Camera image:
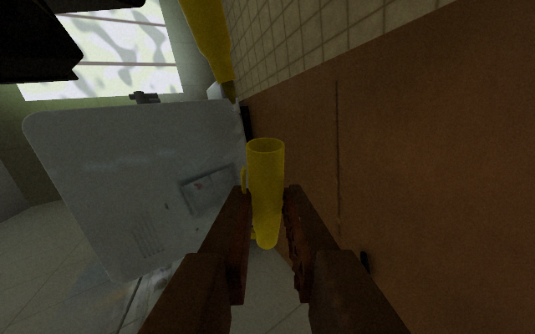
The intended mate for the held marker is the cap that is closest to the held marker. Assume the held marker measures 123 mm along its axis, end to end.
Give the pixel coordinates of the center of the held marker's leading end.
(233,103)
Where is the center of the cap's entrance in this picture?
(265,144)
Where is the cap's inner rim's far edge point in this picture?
(263,138)
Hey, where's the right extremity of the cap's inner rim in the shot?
(282,143)
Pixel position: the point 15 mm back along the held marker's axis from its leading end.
(214,43)
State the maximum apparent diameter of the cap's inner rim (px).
34
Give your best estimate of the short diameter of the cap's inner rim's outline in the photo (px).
14
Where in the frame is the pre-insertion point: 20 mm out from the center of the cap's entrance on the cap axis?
(263,76)
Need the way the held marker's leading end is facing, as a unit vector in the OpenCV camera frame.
[0.24, 0.86, 0.46]
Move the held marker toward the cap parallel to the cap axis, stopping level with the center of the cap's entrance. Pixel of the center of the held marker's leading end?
(238,144)
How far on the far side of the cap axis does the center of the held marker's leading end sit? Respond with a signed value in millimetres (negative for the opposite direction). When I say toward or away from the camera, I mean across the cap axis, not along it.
1.6
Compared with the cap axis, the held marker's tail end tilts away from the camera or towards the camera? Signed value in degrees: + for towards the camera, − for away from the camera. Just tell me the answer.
-4.7
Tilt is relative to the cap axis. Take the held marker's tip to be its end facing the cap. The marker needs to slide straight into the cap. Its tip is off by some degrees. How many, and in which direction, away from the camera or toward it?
4.7 degrees, toward the camera.
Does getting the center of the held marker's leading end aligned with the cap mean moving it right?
yes
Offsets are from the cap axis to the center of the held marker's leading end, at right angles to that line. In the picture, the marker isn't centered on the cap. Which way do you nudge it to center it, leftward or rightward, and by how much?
Rightward, 9.0 mm
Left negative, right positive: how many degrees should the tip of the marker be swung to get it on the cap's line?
-12.9°
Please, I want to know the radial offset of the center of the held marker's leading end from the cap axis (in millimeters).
9.2
